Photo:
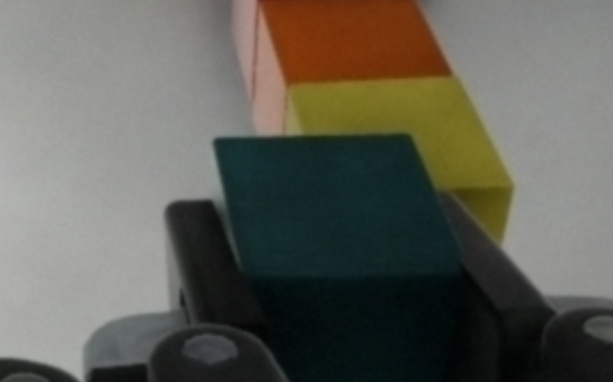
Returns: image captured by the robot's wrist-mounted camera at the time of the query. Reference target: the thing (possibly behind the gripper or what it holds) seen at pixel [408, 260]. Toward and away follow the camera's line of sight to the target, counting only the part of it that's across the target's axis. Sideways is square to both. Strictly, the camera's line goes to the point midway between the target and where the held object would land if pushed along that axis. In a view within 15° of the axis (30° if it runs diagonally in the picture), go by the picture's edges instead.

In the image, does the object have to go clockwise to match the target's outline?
No.
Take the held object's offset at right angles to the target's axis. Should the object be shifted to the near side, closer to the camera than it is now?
No
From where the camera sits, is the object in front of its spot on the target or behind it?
in front
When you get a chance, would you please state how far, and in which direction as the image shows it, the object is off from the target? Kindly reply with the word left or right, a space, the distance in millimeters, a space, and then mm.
left 11 mm
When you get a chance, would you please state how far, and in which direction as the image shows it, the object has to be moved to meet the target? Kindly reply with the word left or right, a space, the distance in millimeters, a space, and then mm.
right 11 mm
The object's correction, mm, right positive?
11 mm
